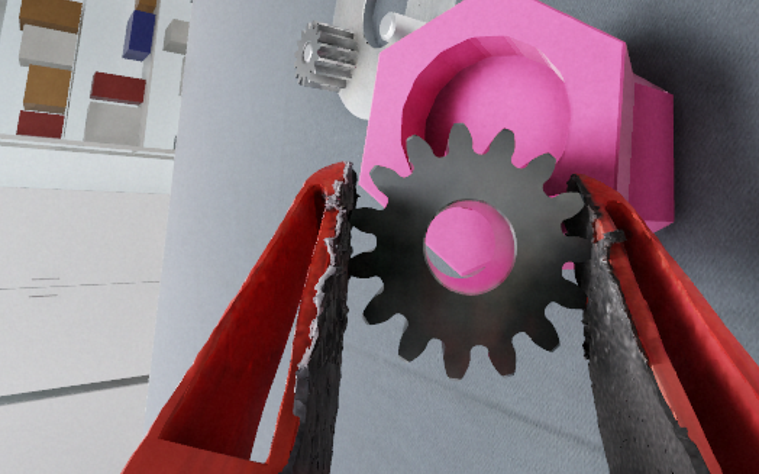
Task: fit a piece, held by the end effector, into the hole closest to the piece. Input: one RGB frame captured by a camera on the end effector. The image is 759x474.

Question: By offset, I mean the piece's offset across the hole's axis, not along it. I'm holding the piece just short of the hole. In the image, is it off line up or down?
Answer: down
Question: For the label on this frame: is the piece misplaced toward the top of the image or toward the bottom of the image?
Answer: Bottom
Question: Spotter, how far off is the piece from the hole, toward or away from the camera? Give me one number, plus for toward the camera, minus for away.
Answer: +14.0 mm
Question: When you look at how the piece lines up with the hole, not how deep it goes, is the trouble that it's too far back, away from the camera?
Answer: No
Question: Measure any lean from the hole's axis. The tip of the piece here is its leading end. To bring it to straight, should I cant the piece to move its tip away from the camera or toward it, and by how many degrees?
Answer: Tip toward the camera, 24.7°
